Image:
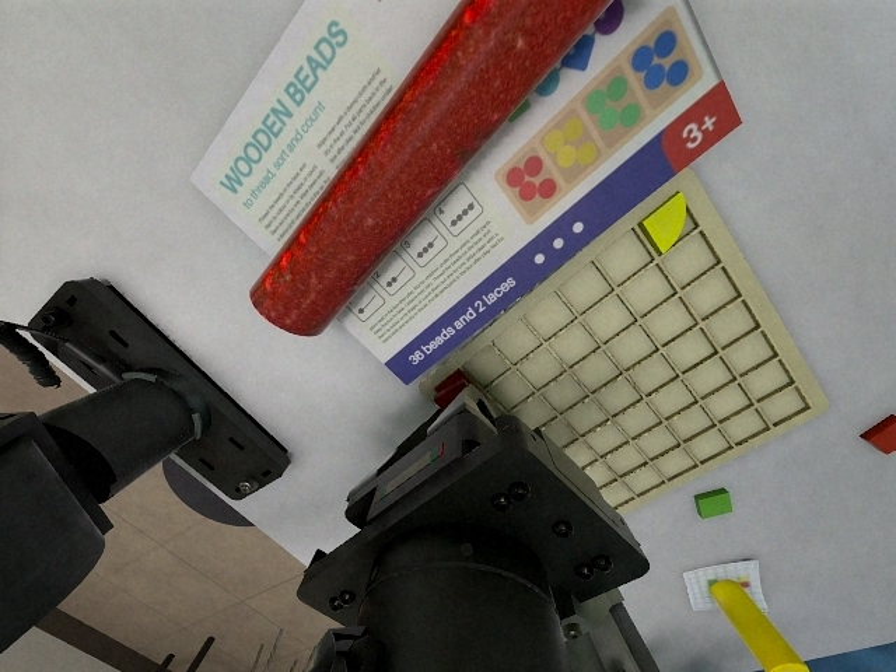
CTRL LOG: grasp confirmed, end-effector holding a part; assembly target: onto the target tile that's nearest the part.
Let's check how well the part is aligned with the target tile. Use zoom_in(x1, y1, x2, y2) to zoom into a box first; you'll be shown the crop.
zoom_in(370, 310, 510, 450)
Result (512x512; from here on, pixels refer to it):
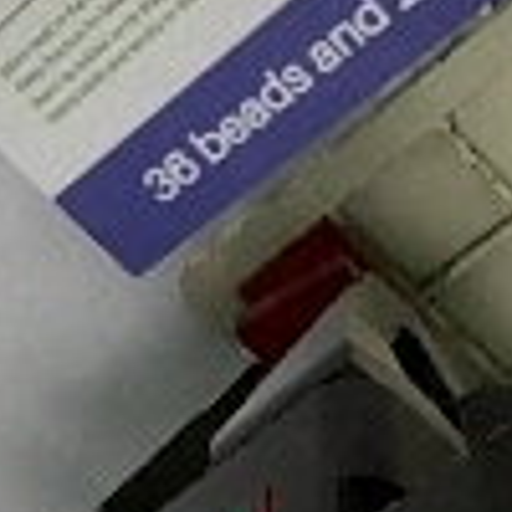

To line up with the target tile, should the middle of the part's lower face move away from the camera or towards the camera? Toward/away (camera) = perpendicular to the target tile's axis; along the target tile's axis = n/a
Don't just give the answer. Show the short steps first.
Leading end at (327, 330), target tile at (322, 299)
Gap along the axis ≈ 17.5 mm
Pushed straight on, it lands at (327, 282)
Its miss has a component of 17.0 px towards the camera
Scale that way ≈ 4.23 px/mm
Offset = 17.0 / 4.23 = 4.0 mm
So: away

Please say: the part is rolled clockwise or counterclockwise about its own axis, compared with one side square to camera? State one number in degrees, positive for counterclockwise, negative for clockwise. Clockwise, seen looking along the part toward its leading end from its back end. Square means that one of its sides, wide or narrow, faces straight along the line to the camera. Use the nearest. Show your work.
Across its leading end, its midline runs from (273, 361) to (382, 298)
Square to the camera, that would run from (260, 329) to (393, 331)
So it's rolled about 35° counterclockwise
So: 35

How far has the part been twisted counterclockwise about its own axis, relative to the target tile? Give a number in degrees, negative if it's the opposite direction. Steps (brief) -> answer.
Across its leading end, its midline runs from (273, 361) to (382, 298)
Matched to the target tile, that would run from (279, 367) to (376, 291)
So it's rolled about 9° clockwise
So: -9

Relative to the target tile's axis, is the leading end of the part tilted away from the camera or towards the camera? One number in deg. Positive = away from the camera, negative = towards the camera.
-2

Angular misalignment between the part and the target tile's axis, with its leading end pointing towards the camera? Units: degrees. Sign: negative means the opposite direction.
2
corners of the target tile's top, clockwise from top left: (236, 296), (324, 222), (408, 302), (320, 372)
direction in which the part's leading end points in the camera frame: [0.04, -0.36, 0.93]
